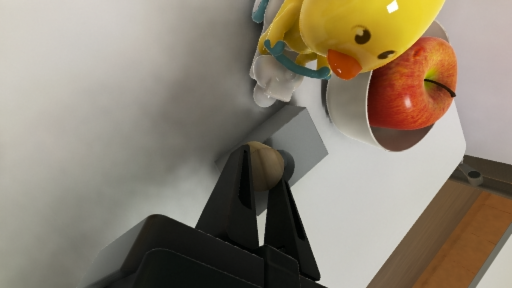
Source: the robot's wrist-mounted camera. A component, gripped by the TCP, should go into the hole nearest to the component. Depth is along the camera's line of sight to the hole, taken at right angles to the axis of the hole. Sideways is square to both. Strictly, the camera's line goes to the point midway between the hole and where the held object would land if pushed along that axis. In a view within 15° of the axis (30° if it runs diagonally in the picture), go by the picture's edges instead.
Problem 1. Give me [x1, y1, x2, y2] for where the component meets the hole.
[160, 70, 350, 260]
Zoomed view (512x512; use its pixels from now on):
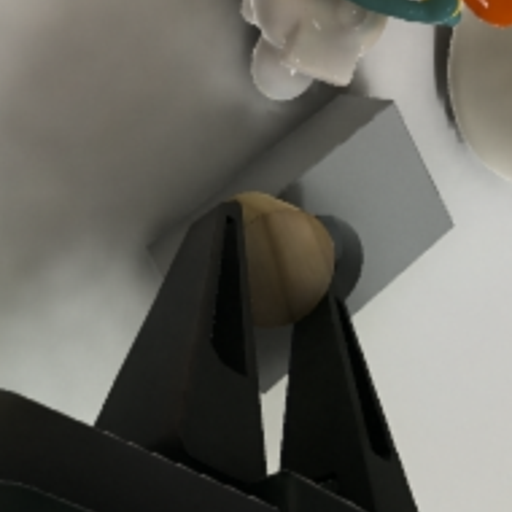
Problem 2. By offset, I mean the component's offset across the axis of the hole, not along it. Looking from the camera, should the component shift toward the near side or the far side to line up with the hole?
Far side
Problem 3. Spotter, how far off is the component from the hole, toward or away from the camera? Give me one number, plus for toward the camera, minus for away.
+24.3 mm
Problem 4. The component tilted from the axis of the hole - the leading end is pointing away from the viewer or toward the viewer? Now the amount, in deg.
0°
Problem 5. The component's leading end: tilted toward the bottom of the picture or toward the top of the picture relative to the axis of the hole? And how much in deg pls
down, 3°
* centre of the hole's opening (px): [315, 267]
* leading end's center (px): [248, 245]
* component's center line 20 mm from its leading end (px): [279, 268]
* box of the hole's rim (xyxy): [265, 214, 363, 318]
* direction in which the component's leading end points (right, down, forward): [-0.40, -0.20, 0.89]
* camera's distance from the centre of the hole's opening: 16.0 cm
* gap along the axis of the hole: 1.3 mm
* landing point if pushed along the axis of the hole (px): [246, 244]
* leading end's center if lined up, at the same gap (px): [317, 269]
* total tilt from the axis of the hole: 3°
